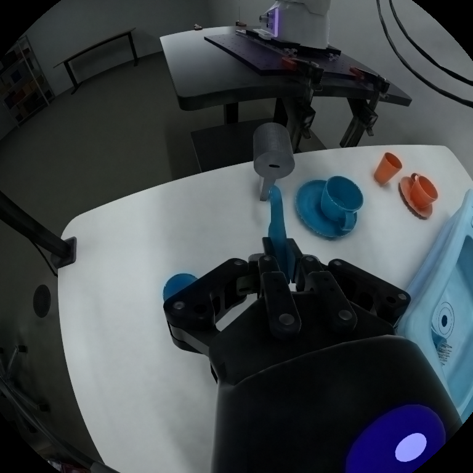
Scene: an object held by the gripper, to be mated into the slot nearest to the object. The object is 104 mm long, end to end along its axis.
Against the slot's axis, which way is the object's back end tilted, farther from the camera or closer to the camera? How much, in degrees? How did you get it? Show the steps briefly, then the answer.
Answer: If it were straight, the object would be seen about 51° from end-on
It's seen about 44° from end-on
Its back end leans 51 - 44 = 7° closer to the camera, so its leading end points farther from the camera
Answer: closer, 7 deg
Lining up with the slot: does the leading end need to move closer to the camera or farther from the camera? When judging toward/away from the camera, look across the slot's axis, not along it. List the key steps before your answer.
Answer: Leading end at (274, 186), slot at (274, 166)
Gap along the axis ≈ 33.7 mm
Pushed straight in, it lands at (272, 163)
Its miss has a component of 3.1 px closer to the camera
Scale that way ≈ 0.61 px/mm
Offset = 3.1 / 0.61 = 5.1 mm
Answer: farther
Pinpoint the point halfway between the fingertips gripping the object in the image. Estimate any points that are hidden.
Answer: (277, 247)
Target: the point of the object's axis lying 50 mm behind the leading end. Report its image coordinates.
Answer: (278, 225)
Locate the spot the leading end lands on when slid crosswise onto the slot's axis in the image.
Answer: (276, 188)
